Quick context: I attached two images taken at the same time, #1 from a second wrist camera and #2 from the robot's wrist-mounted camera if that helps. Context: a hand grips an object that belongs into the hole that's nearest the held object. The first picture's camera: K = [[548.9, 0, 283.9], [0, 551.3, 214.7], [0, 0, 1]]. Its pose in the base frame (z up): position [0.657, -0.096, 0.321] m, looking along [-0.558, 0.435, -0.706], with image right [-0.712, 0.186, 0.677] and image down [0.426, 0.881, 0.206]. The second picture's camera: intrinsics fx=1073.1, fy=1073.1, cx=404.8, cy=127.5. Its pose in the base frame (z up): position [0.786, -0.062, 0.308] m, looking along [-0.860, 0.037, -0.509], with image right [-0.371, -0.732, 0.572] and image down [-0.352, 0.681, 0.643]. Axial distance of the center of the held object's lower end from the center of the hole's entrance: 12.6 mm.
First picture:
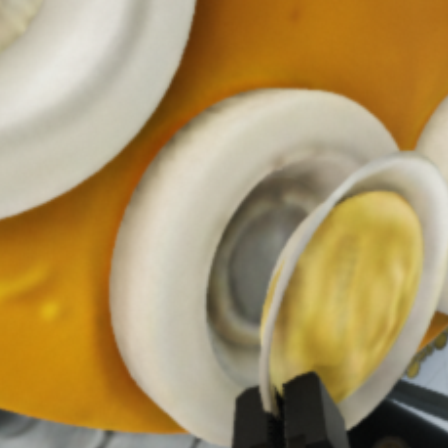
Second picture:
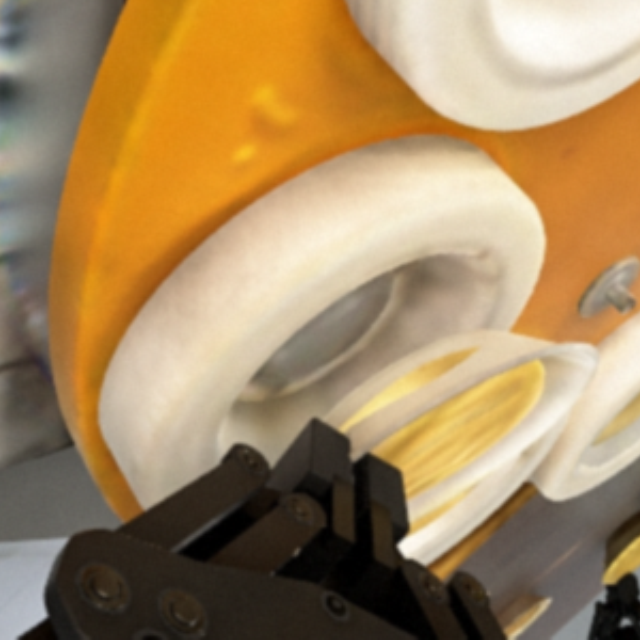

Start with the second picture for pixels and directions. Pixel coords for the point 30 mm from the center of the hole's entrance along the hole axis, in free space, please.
[444, 484]
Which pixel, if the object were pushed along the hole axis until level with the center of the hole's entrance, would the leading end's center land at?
[373, 351]
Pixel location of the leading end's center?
[407, 397]
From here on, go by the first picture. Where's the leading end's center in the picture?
[328, 280]
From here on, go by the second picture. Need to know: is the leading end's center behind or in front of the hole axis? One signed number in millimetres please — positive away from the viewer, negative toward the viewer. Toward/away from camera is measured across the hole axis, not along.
-5.1
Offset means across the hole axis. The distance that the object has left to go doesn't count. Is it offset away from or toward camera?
Toward
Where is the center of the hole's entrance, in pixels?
[362, 371]
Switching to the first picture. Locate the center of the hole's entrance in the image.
[308, 276]
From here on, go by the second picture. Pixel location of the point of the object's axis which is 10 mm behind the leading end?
[431, 439]
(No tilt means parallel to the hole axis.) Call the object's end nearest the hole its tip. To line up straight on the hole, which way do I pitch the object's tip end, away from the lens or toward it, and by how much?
Away from the lens, 2.9°
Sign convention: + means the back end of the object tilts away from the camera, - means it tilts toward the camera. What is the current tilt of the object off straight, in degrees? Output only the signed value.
+2.9
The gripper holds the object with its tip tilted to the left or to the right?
The tip is tilted to the right.
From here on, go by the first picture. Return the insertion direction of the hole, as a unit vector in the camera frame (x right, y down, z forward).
[-0.68, -0.21, 0.71]
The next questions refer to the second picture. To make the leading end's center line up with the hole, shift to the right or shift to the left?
left
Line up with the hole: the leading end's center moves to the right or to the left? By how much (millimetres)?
4.4 mm left
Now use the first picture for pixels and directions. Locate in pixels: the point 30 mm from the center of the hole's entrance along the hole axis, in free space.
[393, 311]
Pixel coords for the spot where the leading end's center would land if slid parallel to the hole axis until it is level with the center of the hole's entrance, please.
[295, 267]
